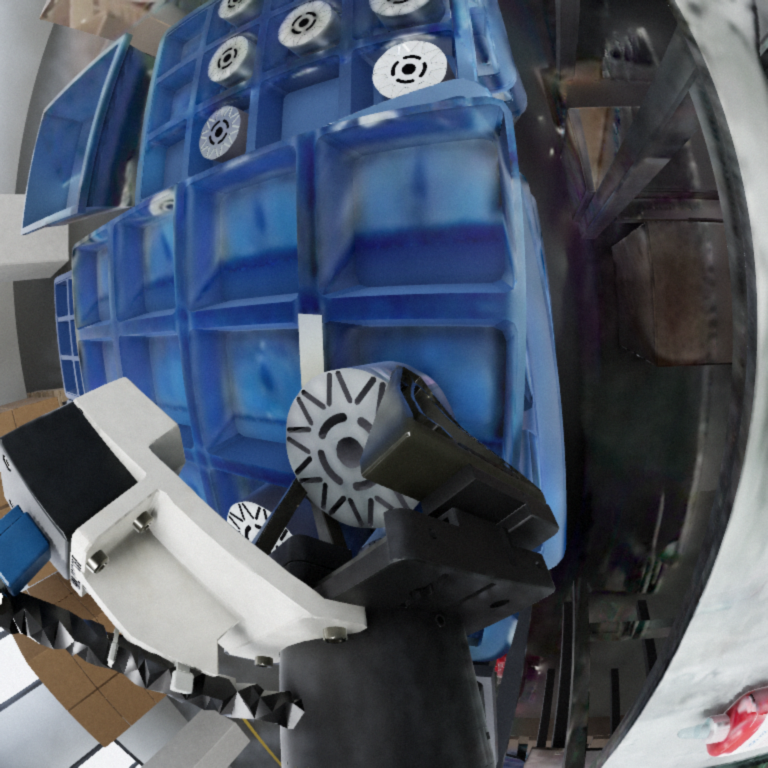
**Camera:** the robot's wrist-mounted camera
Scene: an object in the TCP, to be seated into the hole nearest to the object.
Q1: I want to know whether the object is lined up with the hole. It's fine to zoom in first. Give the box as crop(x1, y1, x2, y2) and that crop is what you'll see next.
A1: crop(210, 230, 660, 680)
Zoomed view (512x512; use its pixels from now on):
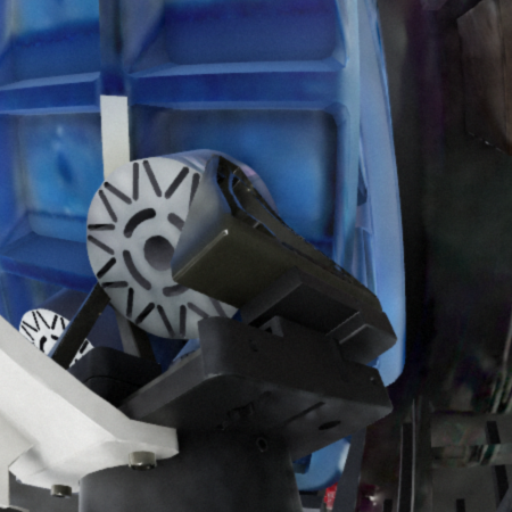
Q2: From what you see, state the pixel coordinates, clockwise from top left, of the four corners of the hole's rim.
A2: (125, 103), (350, 101), (339, 314), (140, 286)
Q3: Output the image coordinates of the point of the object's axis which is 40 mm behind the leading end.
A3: (159, 252)
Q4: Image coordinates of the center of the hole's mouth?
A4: (231, 208)
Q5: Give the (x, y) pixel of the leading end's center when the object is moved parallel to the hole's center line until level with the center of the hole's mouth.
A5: (210, 223)
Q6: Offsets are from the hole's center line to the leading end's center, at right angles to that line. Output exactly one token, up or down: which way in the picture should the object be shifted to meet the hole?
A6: up
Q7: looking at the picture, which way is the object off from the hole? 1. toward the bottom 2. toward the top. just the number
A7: 1
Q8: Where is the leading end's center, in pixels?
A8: (204, 228)
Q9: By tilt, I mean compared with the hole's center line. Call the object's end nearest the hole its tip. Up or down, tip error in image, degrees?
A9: Down 5°
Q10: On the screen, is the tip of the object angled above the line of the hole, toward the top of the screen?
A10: No
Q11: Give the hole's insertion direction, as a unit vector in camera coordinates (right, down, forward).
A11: [0.38, -0.21, 0.90]
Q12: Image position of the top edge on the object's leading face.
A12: (207, 149)
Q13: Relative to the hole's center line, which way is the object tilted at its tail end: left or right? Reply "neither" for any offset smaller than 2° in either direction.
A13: left
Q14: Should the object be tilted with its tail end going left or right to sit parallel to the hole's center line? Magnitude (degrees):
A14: right, 4°
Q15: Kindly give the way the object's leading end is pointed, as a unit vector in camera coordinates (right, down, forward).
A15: [0.45, -0.13, 0.89]
